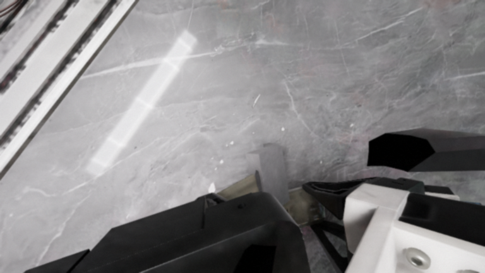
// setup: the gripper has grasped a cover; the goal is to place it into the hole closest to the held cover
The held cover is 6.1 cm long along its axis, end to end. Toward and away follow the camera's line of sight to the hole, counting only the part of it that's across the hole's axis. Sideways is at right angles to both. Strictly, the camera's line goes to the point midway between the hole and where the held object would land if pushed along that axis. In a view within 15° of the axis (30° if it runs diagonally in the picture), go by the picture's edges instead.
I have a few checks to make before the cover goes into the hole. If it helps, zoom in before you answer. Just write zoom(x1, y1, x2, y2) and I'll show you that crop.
zoom(200, 130, 300, 230)
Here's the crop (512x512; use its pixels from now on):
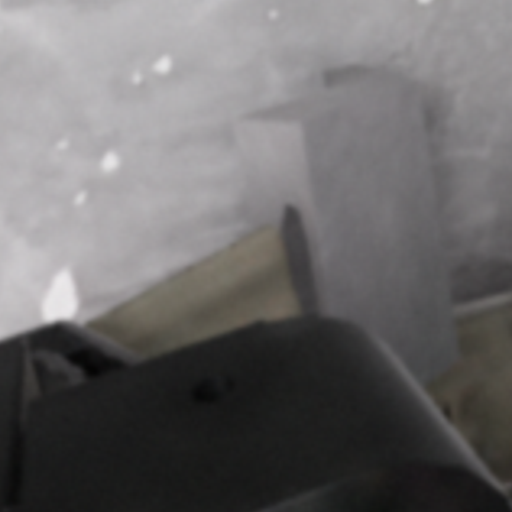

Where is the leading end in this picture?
(295, 278)

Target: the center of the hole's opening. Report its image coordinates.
(301, 275)

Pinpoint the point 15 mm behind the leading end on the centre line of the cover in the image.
(233, 315)

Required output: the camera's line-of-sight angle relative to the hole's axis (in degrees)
51

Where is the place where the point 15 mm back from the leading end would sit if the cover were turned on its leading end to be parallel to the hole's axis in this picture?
(237, 308)

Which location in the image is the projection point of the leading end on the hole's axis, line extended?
(296, 277)

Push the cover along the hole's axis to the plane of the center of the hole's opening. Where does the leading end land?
(300, 275)

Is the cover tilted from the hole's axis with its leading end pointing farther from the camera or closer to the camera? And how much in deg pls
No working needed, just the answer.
10° closer

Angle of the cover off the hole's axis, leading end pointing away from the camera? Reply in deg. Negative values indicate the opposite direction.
-10

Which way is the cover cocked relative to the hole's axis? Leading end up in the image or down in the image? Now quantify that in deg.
3° up

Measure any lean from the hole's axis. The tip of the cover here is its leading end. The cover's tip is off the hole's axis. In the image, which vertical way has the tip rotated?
Up

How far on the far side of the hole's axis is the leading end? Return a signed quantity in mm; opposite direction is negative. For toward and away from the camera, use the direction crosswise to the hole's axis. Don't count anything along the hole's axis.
0.3
